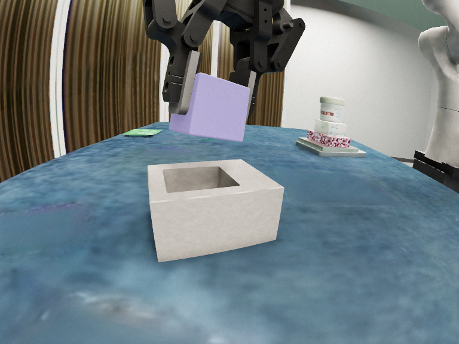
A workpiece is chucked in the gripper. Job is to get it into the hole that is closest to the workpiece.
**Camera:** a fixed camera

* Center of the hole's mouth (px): (196, 176)
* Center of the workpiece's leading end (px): (203, 135)
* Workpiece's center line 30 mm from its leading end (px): (211, 90)
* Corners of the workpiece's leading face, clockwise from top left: (167, 129), (214, 136), (243, 142), (189, 135)
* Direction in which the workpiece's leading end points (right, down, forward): [-0.17, 0.97, 0.18]
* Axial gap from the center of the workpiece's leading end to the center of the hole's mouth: 25.7 mm
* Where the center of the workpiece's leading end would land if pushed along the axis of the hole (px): (203, 172)
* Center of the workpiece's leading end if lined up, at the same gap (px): (197, 137)
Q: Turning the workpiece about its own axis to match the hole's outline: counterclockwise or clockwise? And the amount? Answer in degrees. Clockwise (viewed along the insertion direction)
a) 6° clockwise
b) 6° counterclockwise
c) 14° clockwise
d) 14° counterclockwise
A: c
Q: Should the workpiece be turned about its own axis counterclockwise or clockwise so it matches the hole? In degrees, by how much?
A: Clockwise, 14°
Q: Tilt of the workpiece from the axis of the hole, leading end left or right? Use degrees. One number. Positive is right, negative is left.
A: -8
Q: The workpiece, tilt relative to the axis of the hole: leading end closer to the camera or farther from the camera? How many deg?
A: Closer, 7°
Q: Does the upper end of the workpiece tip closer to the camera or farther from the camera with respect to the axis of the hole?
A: Farther
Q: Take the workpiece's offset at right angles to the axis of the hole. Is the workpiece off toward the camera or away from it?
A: away
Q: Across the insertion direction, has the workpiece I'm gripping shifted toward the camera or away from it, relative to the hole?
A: It has shifted away from the camera.
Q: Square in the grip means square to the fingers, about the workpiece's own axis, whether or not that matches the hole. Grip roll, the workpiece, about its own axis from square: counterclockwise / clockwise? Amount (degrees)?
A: Counterclockwise, 1°
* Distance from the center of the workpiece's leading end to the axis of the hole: 9.1 mm
